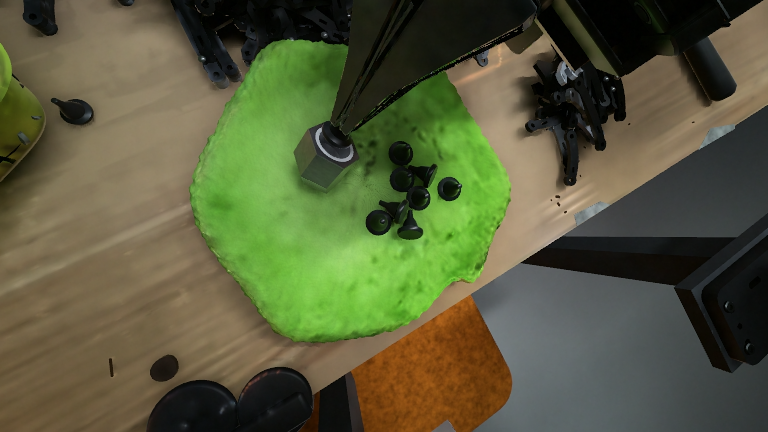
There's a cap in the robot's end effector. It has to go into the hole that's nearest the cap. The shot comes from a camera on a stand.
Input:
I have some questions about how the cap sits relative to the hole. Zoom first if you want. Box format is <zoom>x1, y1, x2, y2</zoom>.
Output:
<zoom>280, 100, 380, 200</zoom>
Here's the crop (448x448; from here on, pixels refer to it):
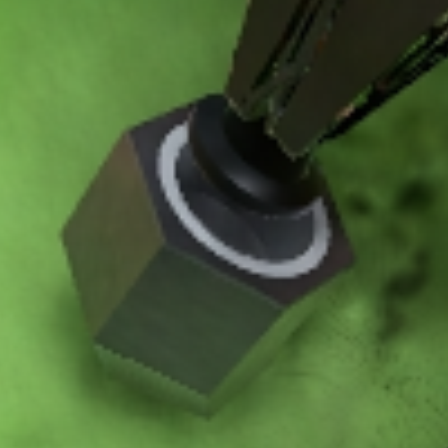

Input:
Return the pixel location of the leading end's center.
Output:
(247, 167)

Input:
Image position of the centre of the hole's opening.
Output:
(247, 196)

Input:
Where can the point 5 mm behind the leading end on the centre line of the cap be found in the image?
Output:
(271, 135)

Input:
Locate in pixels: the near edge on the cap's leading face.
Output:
(221, 200)

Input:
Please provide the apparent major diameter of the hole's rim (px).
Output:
164

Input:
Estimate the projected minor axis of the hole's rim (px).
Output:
101

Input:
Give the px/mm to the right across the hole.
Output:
9.4

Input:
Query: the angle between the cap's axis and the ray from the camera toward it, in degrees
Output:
57

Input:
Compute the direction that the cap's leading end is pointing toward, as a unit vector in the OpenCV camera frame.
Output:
[-0.62, 0.50, 0.61]

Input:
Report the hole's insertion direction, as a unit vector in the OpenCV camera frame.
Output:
[-0.59, 0.44, 0.68]

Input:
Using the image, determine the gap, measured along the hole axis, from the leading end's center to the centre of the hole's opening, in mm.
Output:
3

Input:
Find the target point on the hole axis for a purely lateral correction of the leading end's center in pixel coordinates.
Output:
(259, 180)

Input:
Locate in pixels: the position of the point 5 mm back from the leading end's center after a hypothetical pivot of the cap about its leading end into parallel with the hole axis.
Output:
(269, 137)

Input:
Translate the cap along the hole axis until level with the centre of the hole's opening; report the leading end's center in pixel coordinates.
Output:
(235, 183)

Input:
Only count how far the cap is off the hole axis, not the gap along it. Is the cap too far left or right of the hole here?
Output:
left

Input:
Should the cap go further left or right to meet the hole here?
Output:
right
